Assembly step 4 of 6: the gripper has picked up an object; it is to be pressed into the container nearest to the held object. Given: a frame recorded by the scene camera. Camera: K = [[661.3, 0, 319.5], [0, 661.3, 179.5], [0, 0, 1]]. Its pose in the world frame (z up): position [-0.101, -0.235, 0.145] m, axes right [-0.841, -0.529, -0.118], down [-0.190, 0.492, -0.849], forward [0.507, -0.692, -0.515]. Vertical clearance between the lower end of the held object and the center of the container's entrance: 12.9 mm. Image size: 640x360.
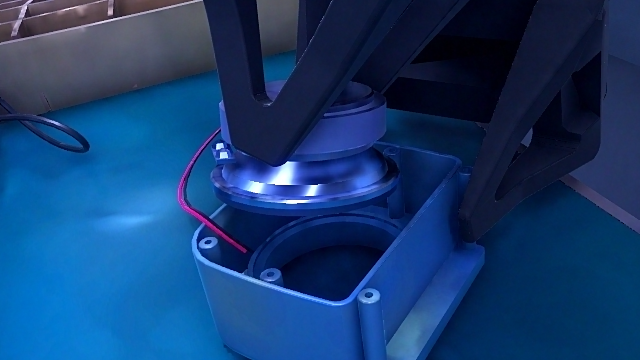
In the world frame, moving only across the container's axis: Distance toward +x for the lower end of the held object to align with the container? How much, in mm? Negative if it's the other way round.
+1
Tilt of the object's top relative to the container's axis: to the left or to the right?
Right
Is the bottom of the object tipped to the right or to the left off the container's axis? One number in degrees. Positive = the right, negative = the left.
-6
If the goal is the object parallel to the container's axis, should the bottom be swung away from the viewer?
Yes
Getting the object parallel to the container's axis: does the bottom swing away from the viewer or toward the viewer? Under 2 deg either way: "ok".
Away
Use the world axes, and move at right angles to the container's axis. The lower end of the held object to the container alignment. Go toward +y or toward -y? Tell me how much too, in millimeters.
-y, 9 mm
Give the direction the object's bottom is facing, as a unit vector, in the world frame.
[-0.04, 0.23, -0.97]
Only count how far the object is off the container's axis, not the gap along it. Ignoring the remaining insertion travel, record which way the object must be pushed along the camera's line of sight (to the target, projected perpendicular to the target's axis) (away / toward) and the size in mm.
Away, 8 mm
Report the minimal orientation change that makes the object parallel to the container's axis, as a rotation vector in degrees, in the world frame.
[-13, -2, 0]
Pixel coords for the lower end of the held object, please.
(305, 181)
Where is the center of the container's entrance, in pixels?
(324, 201)
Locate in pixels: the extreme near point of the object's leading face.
(311, 216)
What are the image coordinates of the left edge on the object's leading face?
(213, 185)
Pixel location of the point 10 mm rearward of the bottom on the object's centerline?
(304, 147)
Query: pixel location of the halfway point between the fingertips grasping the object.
(297, 136)
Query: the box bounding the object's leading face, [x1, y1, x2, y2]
[213, 155, 397, 216]
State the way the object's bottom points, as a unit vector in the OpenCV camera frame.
[0.02, 0.95, 0.32]
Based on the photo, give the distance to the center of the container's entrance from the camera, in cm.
20.1 cm
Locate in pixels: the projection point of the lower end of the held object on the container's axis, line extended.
(319, 165)
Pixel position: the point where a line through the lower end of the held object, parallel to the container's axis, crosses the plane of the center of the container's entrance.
(311, 219)
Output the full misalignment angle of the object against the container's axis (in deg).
14 deg
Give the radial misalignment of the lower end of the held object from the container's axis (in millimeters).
10 mm
